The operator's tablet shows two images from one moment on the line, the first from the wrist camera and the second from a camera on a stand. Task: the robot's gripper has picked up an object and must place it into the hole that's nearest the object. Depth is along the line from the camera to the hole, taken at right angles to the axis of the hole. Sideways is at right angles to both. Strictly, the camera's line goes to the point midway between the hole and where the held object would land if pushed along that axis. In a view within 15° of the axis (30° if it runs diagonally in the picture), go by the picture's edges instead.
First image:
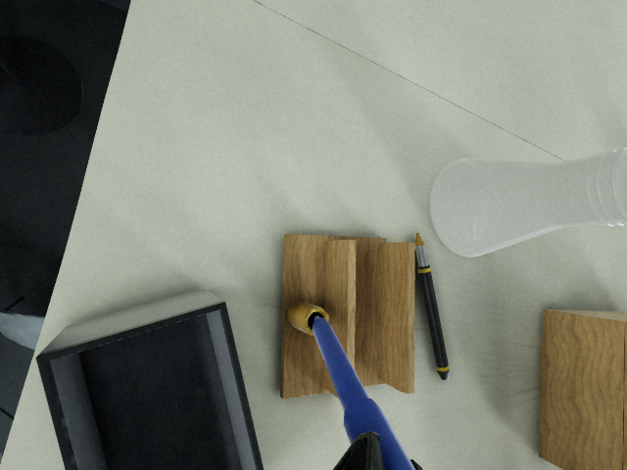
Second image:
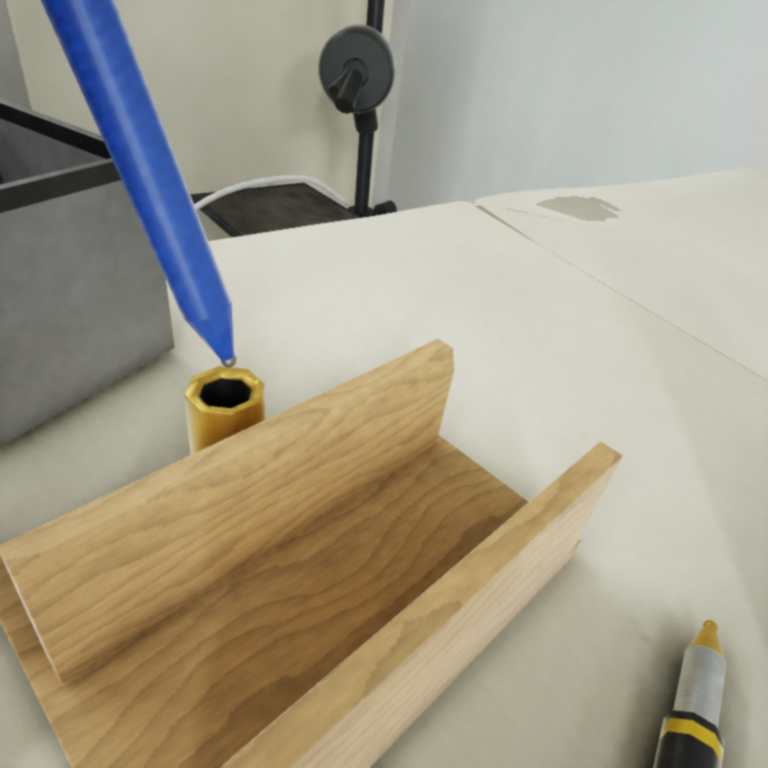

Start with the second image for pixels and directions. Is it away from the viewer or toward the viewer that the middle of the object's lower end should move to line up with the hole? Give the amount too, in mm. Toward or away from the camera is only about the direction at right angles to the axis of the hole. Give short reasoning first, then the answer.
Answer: The second image: leading end at [231, 366], hole at [225, 388]
The first image: leading end at [316, 317], hole at [316, 321]
Let g be the gap along the axis, d the offset away from the second image's camera, and s the offset to the right in the second image
s ≈ 1.6 mm
In the second image it looks 5.1 mm out along the axis: 0.78 g + 0.63 d = 5.1
In the first image it looks -0.8 mm out along the axis: 0.46 g - 0.88 d + 0.12 s = -0.8
Solving: g = 4.0 mm, d = 3.2 mm
Final answer: toward, 3.2 mm

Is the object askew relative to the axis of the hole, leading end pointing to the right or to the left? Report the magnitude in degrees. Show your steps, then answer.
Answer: Leading end at [231, 366]
50 mm back along its center line: [137, 141]
If it were straight, that would be at [219, 142]
The difference has a component of 84.9 px to the left
At about 5.83 px/mm, that's 84.9 / 5.83 = 14.6 mm
Its tail end leans asin(14.6 / 50) = 17° that way, so its leading end points to the right
Final answer: right, 17°

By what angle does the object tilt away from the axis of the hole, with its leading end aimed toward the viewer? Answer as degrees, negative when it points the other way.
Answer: 8
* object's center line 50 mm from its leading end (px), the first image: [333, 354]
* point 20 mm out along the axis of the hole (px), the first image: [331, 327]
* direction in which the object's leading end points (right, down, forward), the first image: [-0.16, -0.14, 0.98]
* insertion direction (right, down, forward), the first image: [-0.42, 0.04, 0.91]
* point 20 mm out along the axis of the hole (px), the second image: [221, 314]
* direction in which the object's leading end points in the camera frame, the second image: [0.20, 0.81, 0.55]
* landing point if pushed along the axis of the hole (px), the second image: [232, 379]
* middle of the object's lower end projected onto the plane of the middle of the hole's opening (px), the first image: [314, 316]

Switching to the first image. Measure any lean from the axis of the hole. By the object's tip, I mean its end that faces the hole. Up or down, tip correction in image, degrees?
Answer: Down 16°
